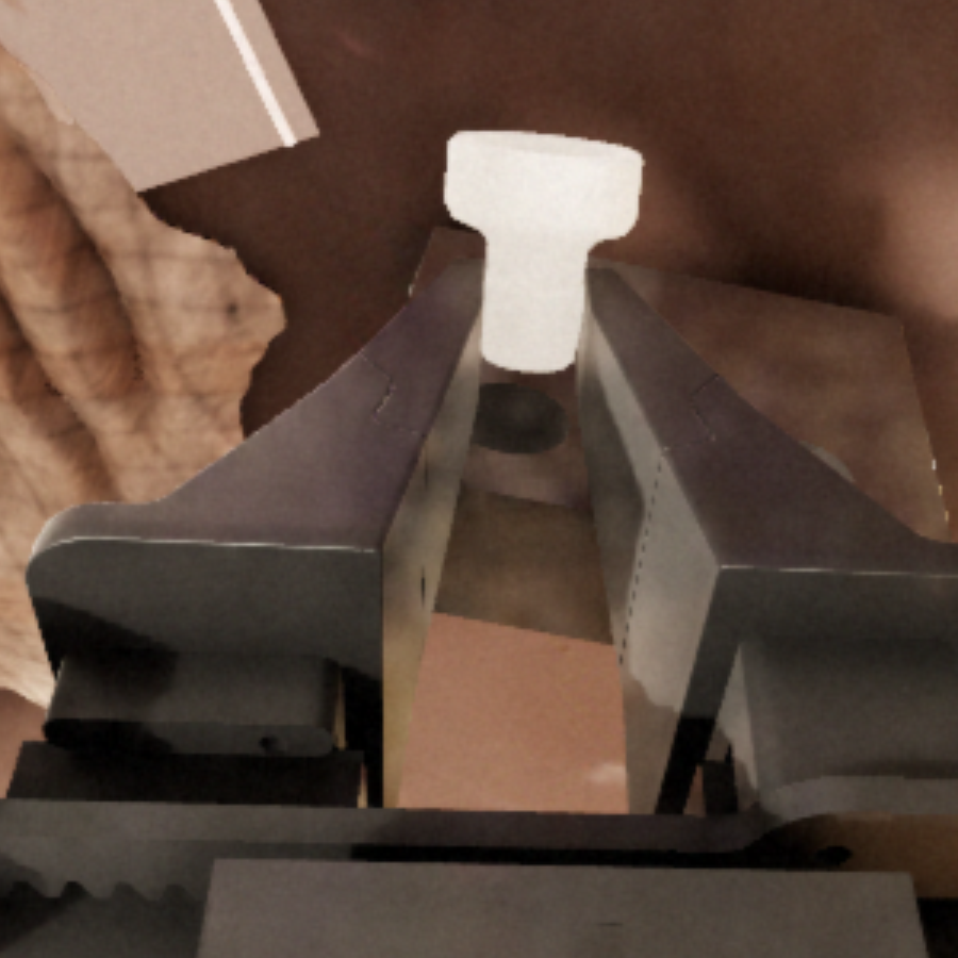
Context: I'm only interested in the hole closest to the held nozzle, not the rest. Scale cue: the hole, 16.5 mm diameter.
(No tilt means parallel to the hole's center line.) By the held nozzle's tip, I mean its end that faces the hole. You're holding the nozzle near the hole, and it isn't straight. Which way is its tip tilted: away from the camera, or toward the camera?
toward

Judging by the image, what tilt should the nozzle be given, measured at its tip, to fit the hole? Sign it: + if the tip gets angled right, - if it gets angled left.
-5°

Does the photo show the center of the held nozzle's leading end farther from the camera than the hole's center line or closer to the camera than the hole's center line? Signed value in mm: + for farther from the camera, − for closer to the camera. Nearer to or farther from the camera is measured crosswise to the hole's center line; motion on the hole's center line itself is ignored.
0

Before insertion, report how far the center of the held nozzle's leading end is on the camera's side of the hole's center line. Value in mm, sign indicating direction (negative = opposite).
0
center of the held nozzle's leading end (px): [527, 359]
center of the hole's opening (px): [510, 417]
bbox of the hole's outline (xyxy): [449, 382, 570, 454]
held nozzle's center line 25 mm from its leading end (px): [544, 170]
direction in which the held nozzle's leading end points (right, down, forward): [-0.10, 0.96, 0.27]
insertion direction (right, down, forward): [-0.18, 0.83, 0.53]

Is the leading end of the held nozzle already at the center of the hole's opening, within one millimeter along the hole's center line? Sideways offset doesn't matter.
no
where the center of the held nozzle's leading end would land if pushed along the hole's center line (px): [516, 417]
